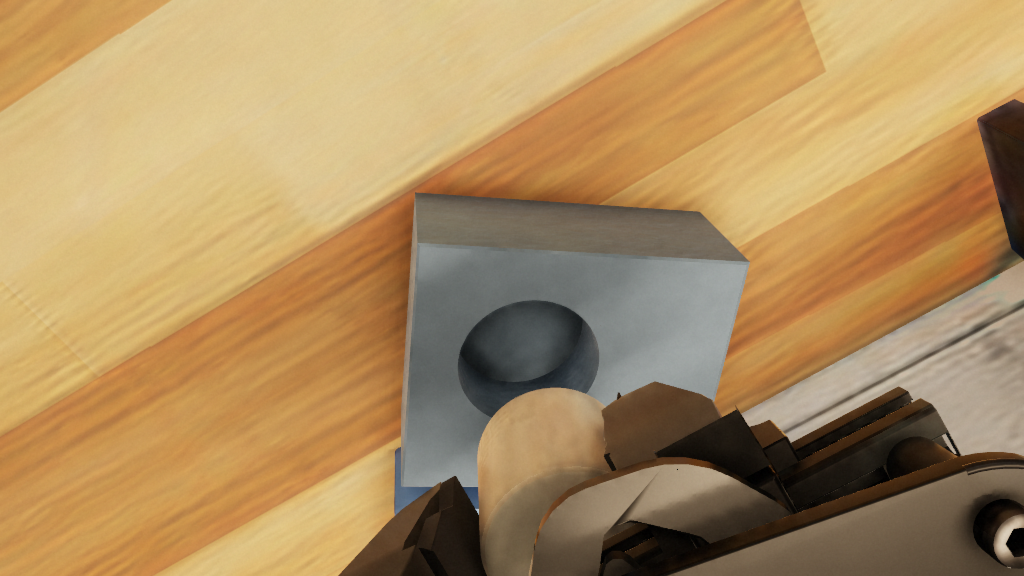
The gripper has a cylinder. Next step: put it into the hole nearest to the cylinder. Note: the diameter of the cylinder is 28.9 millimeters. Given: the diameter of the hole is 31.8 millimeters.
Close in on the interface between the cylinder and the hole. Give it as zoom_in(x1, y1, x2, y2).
zoom_in(350, 246, 680, 576)
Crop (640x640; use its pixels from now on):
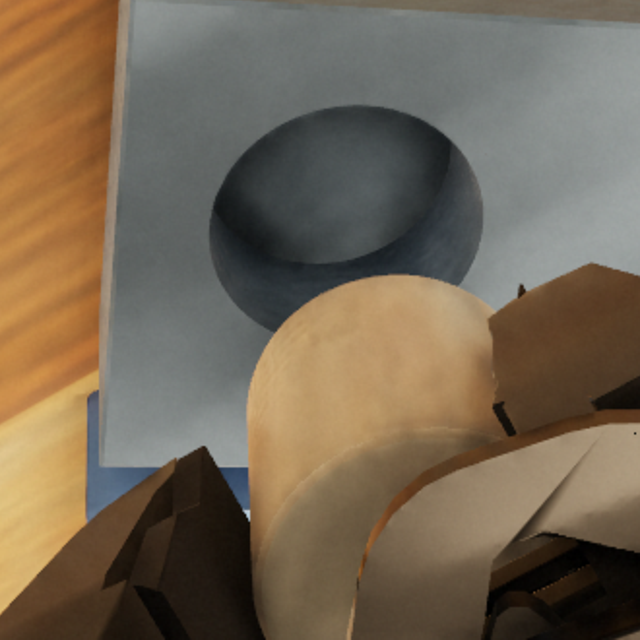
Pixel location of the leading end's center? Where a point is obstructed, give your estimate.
(391, 402)
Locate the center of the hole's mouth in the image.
(347, 229)
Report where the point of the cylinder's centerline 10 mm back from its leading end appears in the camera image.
(402, 454)
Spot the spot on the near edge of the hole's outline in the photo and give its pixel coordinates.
(314, 111)
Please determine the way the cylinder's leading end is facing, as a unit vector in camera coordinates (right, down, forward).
[-0.06, -0.29, 0.95]
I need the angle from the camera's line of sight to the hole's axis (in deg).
32 deg
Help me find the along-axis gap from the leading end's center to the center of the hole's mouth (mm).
27 mm
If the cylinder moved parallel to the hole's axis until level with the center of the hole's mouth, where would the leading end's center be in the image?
(351, 260)
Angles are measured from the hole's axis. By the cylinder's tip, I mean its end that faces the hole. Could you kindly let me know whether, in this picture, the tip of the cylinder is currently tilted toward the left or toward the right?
The tip is tilted toward the right.
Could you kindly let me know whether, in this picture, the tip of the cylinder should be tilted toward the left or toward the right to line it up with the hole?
The tip should be tilted toward the left.
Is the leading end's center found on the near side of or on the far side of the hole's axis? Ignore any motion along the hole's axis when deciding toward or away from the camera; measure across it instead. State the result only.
Far side
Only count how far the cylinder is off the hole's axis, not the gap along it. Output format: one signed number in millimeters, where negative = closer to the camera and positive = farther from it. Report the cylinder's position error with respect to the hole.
4
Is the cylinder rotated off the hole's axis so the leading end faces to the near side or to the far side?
Far side
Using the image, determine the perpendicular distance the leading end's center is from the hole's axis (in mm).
4 mm
